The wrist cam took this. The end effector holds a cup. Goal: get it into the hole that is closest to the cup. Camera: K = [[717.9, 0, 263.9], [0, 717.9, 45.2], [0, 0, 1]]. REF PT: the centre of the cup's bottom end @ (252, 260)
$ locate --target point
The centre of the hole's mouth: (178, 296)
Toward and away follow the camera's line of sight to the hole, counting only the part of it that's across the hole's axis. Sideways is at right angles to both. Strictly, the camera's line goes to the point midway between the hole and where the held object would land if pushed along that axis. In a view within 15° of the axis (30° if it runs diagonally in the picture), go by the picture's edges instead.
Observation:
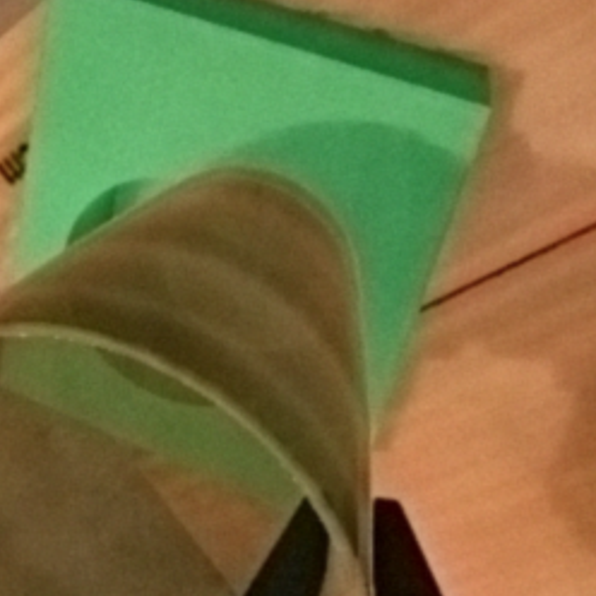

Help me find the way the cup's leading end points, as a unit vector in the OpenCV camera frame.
[0.27, -0.26, 0.93]
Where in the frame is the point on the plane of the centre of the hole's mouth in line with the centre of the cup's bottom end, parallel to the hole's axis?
(257, 251)
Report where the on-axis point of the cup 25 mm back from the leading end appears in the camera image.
(220, 322)
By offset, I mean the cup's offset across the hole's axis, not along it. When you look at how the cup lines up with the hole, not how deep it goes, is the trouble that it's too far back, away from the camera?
No
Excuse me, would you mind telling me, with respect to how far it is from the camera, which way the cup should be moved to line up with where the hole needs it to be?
Farther from the camera
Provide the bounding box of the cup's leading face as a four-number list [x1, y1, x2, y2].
[154, 162, 357, 352]
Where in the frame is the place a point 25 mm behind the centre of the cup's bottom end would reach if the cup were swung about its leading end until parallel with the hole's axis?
(219, 321)
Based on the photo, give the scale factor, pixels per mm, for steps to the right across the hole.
3.7
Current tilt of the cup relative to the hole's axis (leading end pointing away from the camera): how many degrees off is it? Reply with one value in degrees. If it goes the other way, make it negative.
0
